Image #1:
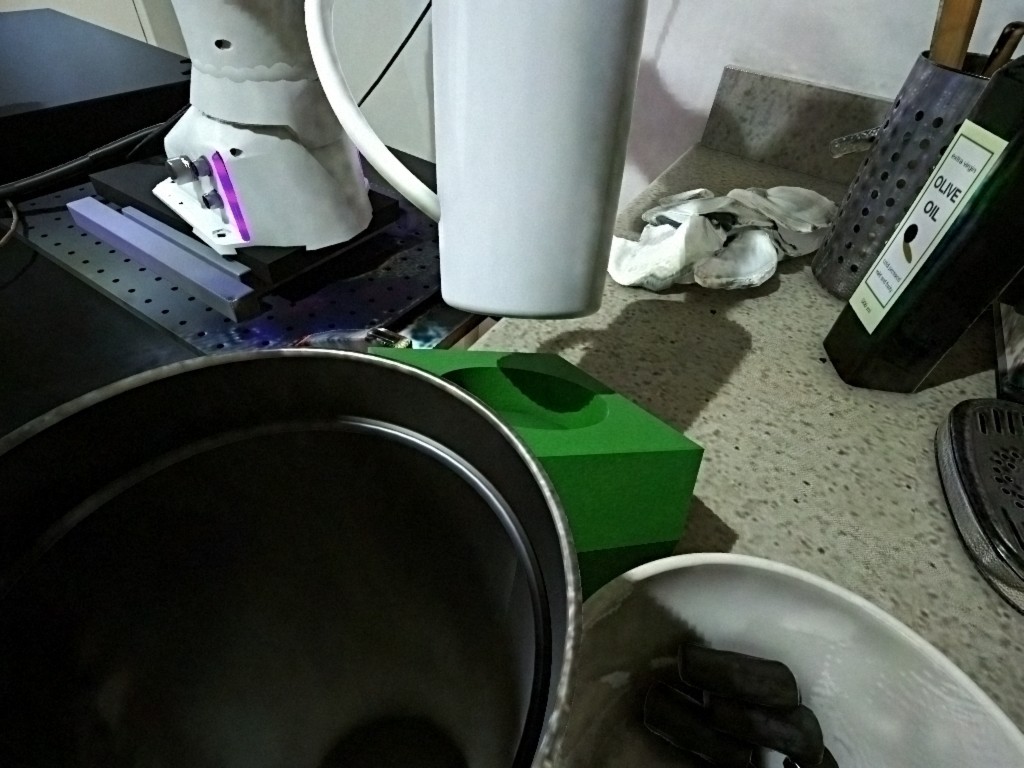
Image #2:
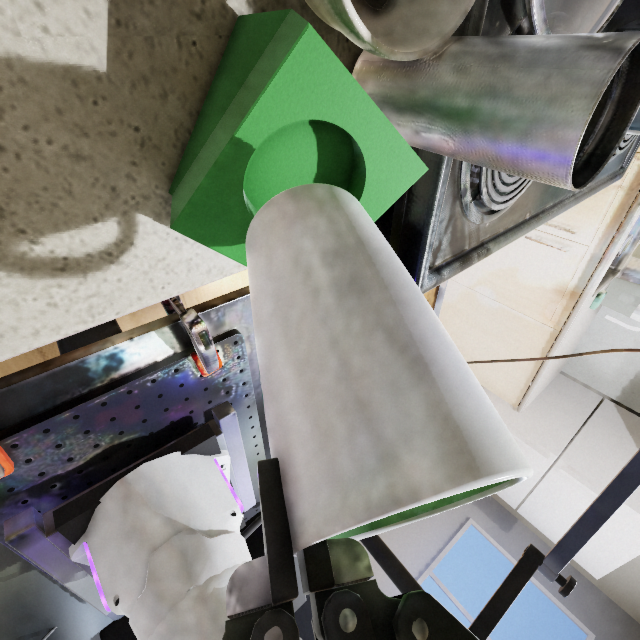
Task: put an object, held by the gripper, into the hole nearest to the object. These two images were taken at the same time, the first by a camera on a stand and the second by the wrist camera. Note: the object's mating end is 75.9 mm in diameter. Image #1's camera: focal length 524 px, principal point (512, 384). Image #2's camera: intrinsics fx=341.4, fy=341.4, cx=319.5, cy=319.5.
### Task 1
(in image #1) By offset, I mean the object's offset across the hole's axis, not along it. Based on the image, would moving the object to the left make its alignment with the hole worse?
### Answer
Yes
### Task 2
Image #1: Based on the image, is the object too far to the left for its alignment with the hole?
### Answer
Yes
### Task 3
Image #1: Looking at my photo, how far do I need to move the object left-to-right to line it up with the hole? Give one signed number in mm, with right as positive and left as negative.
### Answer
+6.0 mm
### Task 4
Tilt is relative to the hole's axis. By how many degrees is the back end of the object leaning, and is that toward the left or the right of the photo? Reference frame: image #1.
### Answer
4°, toward the left.
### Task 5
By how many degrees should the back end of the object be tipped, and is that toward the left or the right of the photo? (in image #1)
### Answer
4°, toward the right.
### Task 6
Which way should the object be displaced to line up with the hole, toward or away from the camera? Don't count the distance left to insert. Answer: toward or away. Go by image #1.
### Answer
toward
